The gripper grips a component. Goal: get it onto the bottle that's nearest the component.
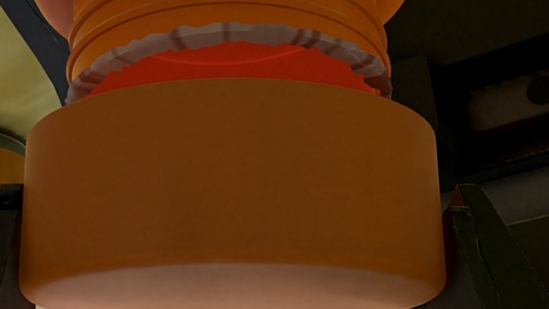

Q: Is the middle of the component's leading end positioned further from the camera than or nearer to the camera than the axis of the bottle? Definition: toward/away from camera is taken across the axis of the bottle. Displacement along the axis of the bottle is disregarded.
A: Further
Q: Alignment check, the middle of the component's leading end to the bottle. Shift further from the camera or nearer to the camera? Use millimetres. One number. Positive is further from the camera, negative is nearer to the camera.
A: -3.3
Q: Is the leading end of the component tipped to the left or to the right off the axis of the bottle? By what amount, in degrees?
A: Right, 2°
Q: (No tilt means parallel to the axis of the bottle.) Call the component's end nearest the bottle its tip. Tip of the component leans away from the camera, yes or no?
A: No
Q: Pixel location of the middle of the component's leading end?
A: [230, 149]
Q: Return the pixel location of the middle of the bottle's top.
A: [231, 111]
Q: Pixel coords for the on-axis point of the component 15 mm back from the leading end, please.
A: [232, 270]
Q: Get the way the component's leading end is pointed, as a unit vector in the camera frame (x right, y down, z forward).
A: [-0.01, -0.93, 0.37]
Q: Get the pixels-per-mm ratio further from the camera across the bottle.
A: 3.5
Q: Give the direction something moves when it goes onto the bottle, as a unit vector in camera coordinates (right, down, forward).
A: [-0.04, -0.88, 0.47]
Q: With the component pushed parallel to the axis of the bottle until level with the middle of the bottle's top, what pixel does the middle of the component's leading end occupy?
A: [229, 123]
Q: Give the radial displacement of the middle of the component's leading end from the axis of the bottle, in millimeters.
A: 3.3 mm
